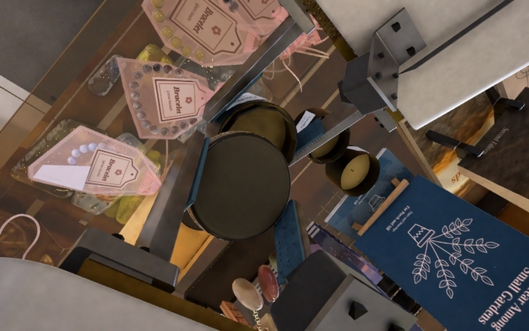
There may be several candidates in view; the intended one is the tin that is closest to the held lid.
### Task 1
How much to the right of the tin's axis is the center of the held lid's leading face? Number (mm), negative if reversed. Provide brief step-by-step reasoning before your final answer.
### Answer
Leading end at [238, 185], tin at [261, 147]
Gap along the axis ≈ 30.0 mm
Pushed straight on, it lands at [226, 166]
Its miss has a component of 35.2 px to the left
Scale that way ≈ 1.35 px/mm
Offset = 35.2 / 1.35 = 26.1 mm
Answer: -26.1
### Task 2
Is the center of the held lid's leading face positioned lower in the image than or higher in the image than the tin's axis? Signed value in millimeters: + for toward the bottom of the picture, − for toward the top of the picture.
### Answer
+11.6
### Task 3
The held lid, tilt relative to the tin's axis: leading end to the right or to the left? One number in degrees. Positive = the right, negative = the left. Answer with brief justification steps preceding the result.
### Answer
Leading end at [238, 185]
10 mm back along its center line: [244, 187]
If it were straight, that would be at [242, 192]
The difference has a component of 1.8 px to the right
At about 1.65 px/mm, that's 1.8 / 1.65 = 1.1 mm
Its back end leans asin(1.1 / 10) = 6° that way, so its leading end points to the left
Answer: -6
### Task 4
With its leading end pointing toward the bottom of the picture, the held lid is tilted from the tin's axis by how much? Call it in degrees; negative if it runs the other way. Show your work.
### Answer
Leading end at [238, 185]
10 mm back along its center line: [244, 187]
If it were straight, that would be at [242, 192]
The difference has a component of 4.1 px toward the top of the picture
At about 1.49 px/mm, that's 4.1 / 1.49 = 2.8 mm
Its back end leans asin(2.8 / 10) = 16° that way, so its leading end points toward the bottom of the picture
Answer: +16
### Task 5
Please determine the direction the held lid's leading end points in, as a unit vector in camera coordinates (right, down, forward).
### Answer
[-0.43, -0.09, 0.90]
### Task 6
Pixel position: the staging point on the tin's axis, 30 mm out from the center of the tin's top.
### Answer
[277, 162]
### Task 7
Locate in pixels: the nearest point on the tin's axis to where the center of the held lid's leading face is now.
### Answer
[277, 162]
